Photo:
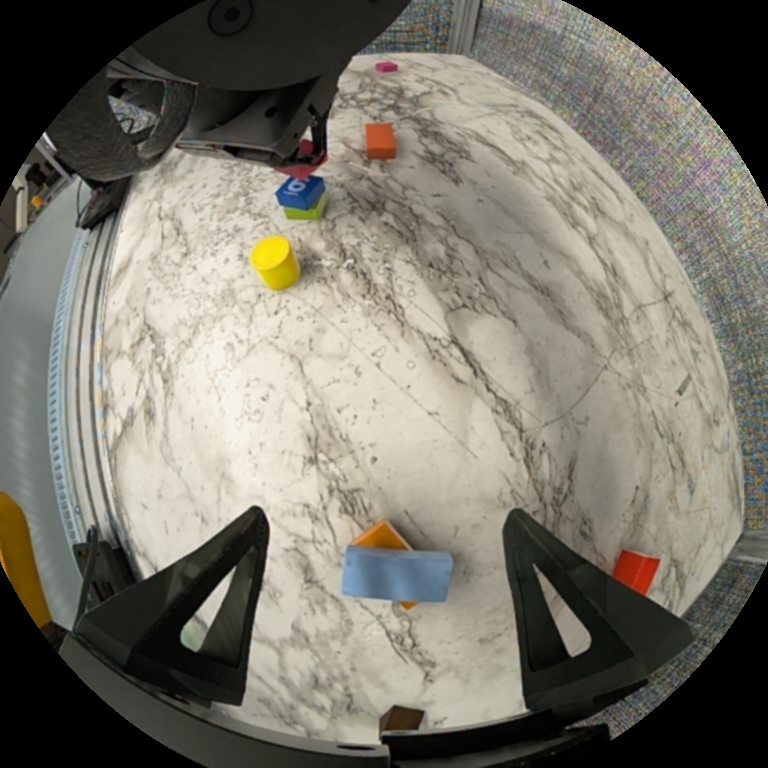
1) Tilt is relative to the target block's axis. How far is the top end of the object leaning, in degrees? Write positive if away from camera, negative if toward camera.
-5°
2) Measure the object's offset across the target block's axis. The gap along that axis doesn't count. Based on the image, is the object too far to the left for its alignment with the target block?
No
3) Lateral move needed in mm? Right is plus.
-5.4 mm
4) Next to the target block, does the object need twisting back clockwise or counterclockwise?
counterclockwise
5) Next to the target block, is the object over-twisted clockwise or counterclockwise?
clockwise
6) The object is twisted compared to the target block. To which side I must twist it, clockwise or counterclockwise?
Counterclockwise
